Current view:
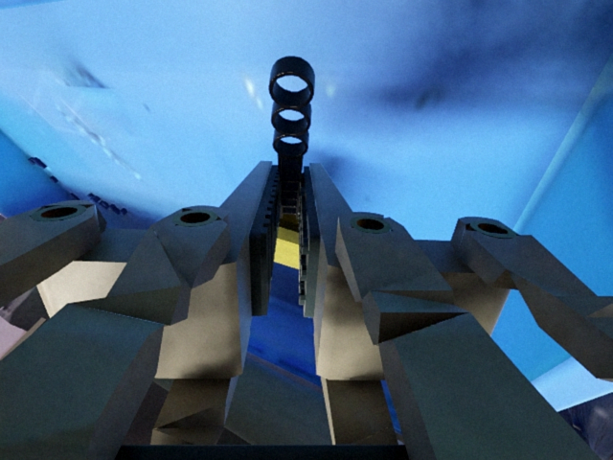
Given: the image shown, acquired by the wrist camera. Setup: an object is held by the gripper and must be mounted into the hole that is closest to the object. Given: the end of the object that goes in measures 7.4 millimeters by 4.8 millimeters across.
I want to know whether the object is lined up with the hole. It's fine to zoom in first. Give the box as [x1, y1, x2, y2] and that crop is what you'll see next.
[220, 150, 320, 250]
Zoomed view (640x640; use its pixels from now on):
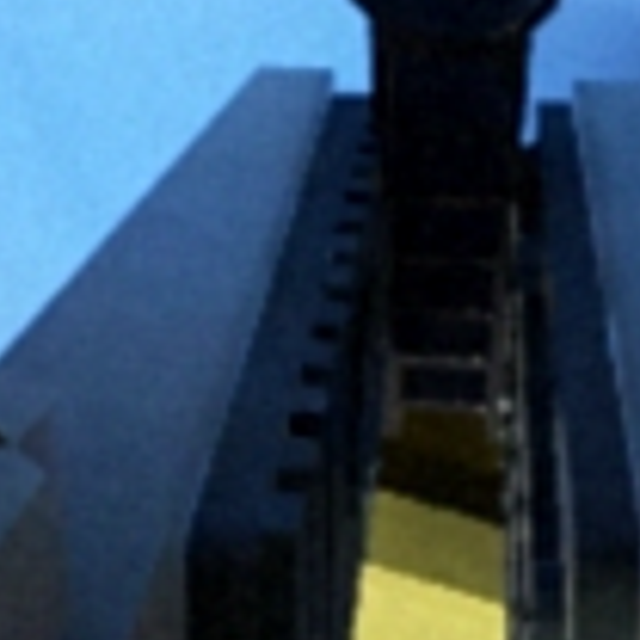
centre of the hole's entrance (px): [439, 433]
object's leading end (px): [445, 405]
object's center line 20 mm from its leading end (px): [448, 247]
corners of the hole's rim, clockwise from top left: [373, 339], [554, 394], [509, 531], [322, 473]
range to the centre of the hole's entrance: 12.6 cm
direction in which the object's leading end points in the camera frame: [-0.06, 0.38, 0.92]
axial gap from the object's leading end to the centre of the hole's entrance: 4 mm
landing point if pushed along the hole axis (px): [444, 426]
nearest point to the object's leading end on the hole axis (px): [440, 412]
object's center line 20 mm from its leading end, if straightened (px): [448, 260]

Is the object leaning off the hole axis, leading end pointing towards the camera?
yes

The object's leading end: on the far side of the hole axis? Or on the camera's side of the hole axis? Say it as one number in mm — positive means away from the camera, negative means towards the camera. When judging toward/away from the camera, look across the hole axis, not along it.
0

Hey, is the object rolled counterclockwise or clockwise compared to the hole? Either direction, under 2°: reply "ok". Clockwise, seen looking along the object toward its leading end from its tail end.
counterclockwise

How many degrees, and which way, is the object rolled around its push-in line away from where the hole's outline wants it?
14° counterclockwise.
